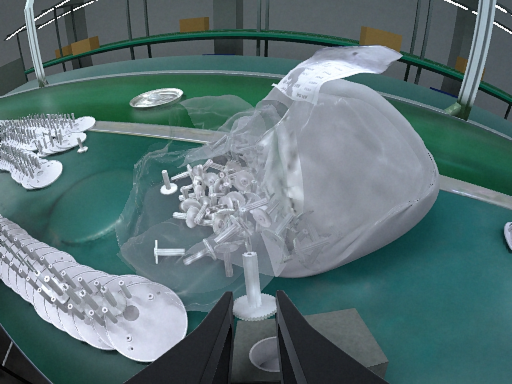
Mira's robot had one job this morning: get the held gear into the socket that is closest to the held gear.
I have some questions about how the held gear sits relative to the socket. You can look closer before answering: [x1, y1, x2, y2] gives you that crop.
[190, 204, 370, 384]
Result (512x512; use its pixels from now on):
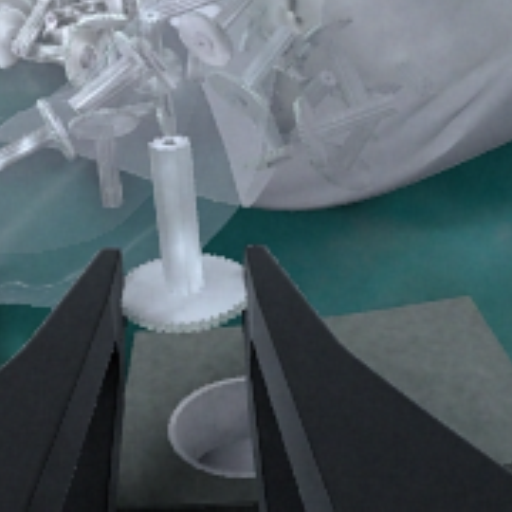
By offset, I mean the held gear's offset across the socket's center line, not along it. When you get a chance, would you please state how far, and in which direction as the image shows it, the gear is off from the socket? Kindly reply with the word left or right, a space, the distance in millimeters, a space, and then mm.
left 8.2 mm
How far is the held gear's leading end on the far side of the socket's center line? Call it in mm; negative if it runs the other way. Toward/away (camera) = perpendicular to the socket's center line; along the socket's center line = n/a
-0.4
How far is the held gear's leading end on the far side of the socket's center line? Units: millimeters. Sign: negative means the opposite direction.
-0.4
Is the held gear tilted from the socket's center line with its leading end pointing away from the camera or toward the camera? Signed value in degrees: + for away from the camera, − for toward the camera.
1
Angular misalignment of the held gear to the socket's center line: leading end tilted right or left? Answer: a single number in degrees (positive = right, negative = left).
0
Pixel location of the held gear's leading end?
(185, 301)
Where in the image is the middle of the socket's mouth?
(247, 423)
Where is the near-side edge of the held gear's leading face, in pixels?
(186, 340)
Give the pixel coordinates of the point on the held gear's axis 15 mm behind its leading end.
(177, 219)
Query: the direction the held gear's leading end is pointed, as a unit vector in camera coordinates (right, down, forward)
[0.08, 0.99, 0.11]
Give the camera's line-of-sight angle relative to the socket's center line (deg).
47
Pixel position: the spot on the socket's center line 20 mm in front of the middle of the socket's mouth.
(241, 336)
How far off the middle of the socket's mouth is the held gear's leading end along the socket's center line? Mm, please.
28.2 mm
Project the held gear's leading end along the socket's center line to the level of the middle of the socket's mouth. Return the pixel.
(200, 429)
